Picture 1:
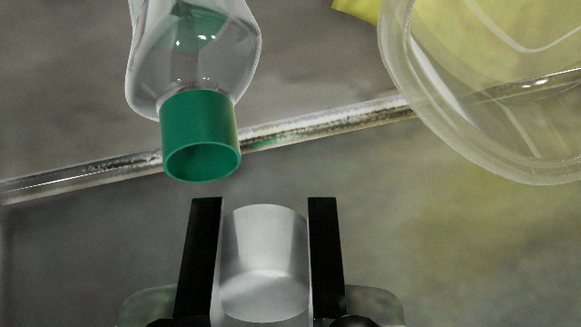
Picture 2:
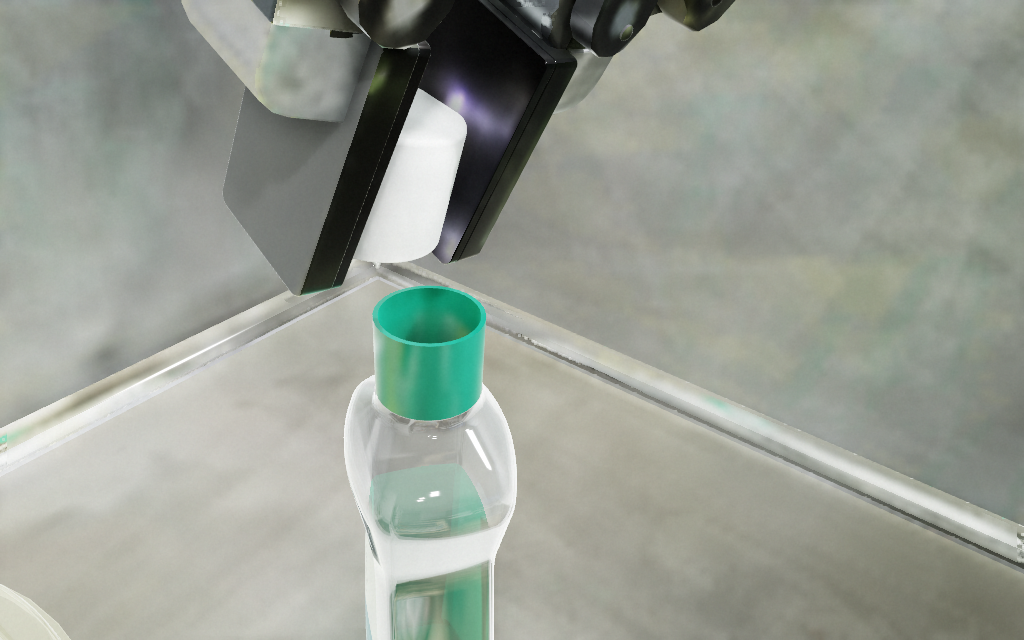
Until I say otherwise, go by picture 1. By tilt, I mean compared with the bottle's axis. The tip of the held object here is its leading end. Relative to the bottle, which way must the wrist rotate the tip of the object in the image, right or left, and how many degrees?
Left, 7 degrees
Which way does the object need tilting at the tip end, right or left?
Left
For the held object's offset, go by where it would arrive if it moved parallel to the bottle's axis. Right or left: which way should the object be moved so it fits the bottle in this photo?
left
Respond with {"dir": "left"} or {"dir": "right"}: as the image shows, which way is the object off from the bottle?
{"dir": "right"}
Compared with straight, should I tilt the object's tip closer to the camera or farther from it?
Closer to the camera.
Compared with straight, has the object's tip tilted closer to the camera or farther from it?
Farther from the camera.
